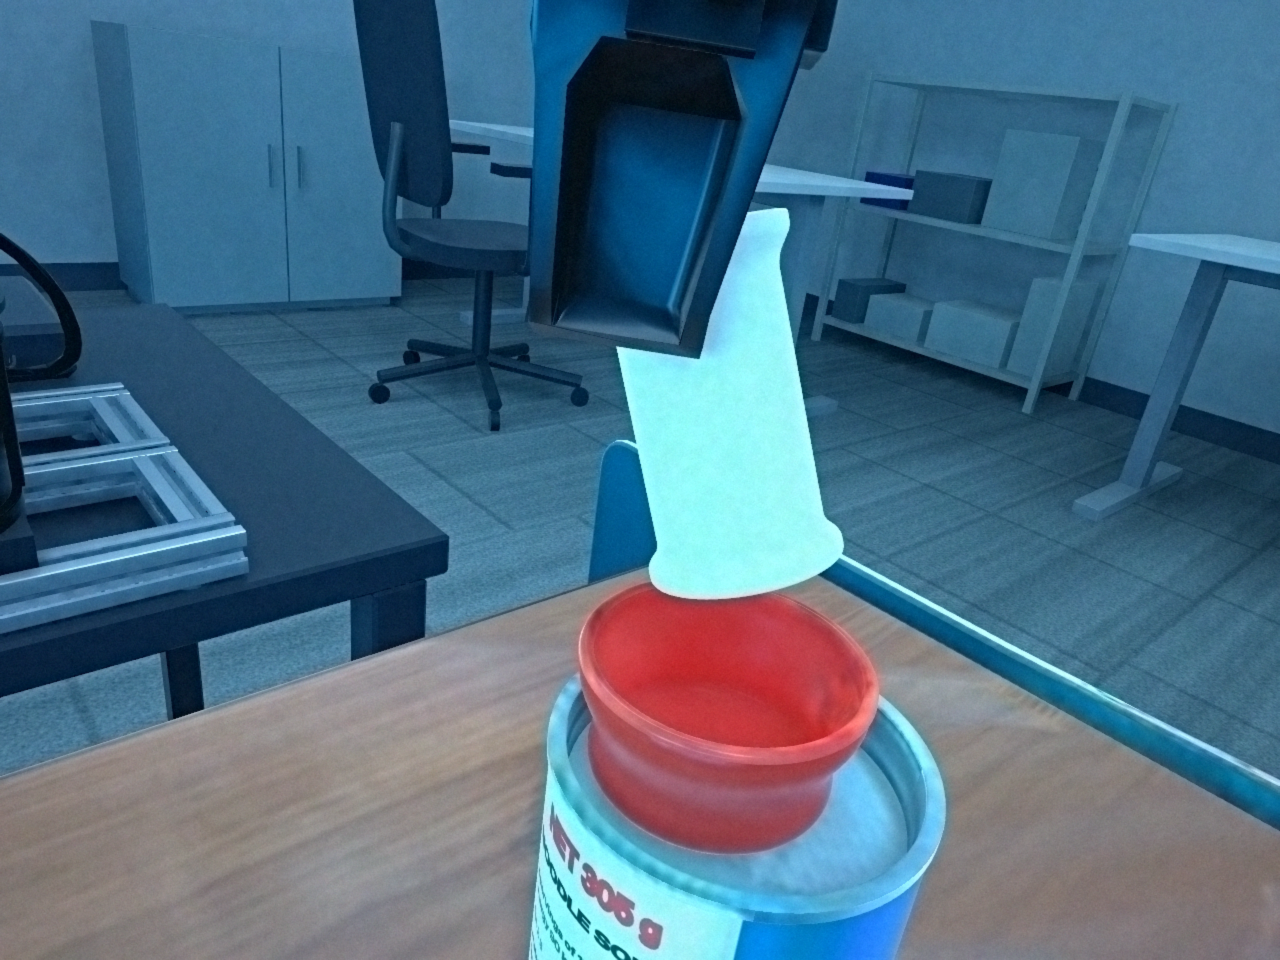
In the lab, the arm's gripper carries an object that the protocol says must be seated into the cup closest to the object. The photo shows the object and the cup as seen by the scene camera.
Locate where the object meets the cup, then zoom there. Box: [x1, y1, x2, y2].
[400, 290, 1070, 960]
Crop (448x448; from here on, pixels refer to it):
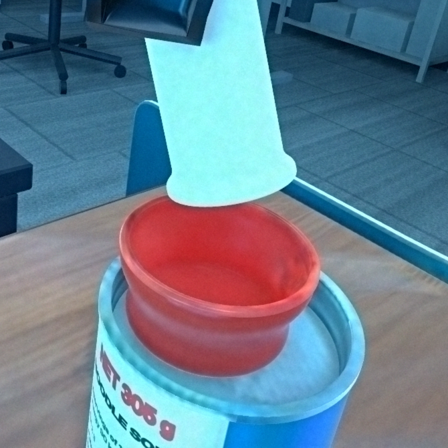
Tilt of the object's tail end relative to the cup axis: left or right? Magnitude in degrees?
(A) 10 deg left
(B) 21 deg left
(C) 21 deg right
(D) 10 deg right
B
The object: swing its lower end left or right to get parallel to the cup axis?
Left
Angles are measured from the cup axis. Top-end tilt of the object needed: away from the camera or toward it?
The top end needs tilting 7° toward the camera.
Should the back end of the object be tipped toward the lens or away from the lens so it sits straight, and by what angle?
Toward the lens, 7°
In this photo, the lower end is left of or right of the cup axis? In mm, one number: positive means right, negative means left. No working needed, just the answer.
0
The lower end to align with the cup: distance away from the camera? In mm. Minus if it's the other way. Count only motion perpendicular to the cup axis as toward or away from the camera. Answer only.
0
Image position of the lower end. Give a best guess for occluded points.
(231, 182)
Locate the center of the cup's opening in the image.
(219, 242)
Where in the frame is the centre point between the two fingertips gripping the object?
(161, 38)
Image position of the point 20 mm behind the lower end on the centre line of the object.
(214, 96)
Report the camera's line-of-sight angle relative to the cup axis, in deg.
56
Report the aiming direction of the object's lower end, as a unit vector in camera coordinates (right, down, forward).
[0.21, 0.96, 0.21]
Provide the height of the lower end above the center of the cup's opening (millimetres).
16
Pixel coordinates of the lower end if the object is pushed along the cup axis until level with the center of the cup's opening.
(219, 241)
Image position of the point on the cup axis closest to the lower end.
(231, 182)
